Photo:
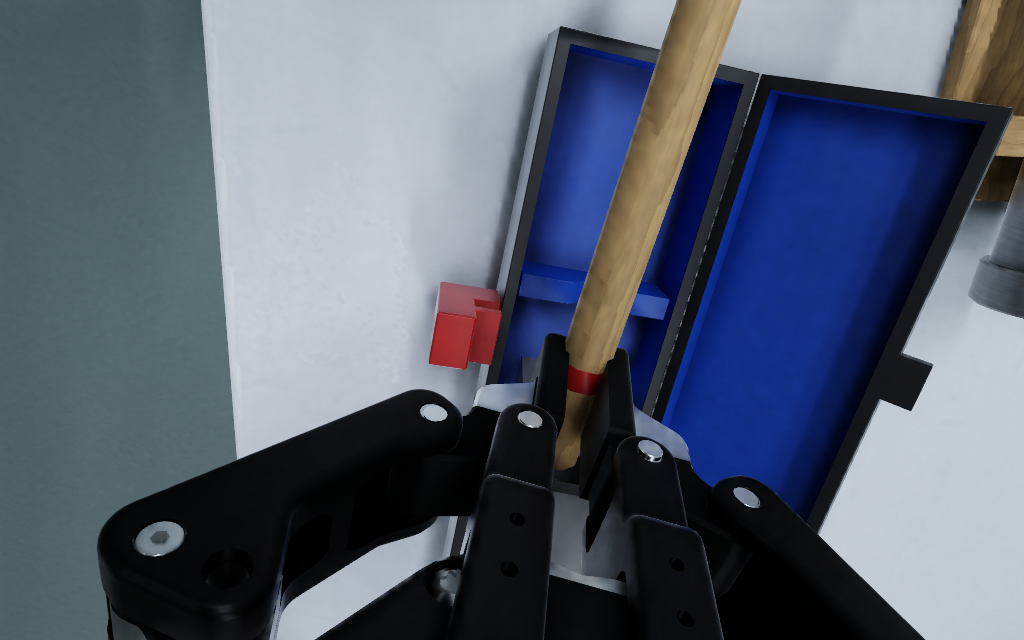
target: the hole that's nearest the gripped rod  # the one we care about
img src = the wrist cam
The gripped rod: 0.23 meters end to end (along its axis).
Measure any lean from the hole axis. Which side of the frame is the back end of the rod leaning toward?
Right
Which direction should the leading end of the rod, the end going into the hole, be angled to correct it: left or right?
right
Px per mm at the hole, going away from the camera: 2.0
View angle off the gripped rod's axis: 60°
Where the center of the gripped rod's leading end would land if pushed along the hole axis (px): (550, 461)
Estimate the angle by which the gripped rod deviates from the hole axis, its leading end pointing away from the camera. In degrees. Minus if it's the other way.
-1
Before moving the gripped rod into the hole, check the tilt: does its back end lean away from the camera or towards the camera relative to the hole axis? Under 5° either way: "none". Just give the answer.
none
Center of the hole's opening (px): (568, 467)
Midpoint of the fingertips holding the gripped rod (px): (576, 371)
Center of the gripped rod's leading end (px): (551, 457)
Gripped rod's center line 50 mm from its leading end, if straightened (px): (600, 283)
